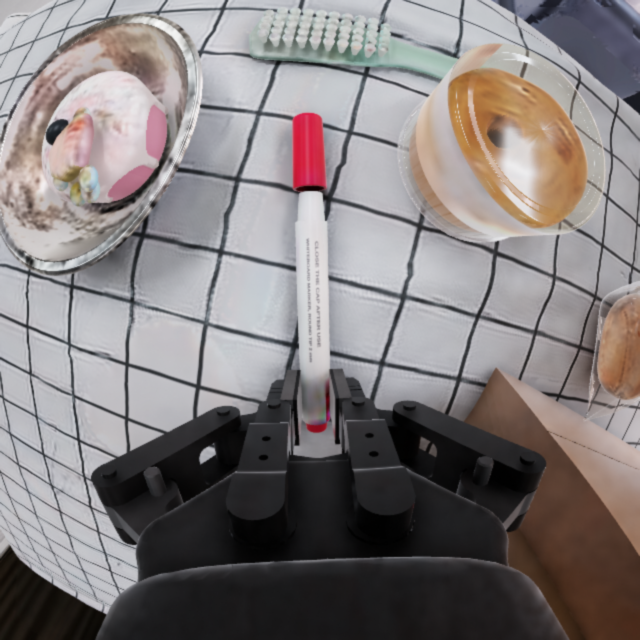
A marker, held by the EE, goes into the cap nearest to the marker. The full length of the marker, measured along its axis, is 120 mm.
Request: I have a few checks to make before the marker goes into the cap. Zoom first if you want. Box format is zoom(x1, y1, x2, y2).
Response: zoom(260, 170, 380, 290)
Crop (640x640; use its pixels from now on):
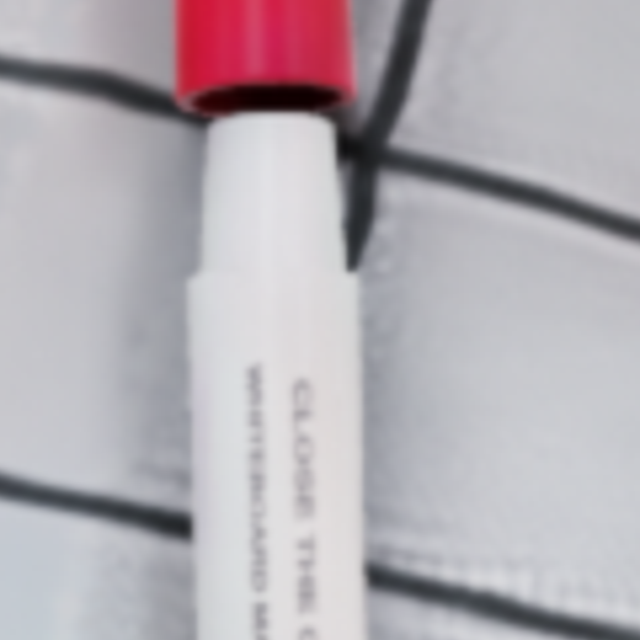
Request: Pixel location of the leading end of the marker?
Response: [270, 124]
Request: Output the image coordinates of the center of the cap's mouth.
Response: [266, 100]
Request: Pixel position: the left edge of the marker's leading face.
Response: [207, 126]
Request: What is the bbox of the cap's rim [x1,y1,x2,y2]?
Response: [189, 82, 342, 115]
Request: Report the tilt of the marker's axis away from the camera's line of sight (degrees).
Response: 77.0 degrees
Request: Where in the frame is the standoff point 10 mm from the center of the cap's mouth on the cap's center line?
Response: [270, 209]
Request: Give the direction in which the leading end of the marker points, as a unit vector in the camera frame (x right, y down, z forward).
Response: [-0.02, -0.98, -0.18]
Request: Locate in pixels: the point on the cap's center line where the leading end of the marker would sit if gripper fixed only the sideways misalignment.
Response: [266, 121]
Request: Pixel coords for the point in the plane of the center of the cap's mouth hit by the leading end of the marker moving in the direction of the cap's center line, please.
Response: [269, 103]
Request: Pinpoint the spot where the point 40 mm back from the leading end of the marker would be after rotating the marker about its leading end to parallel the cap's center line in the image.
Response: [287, 568]
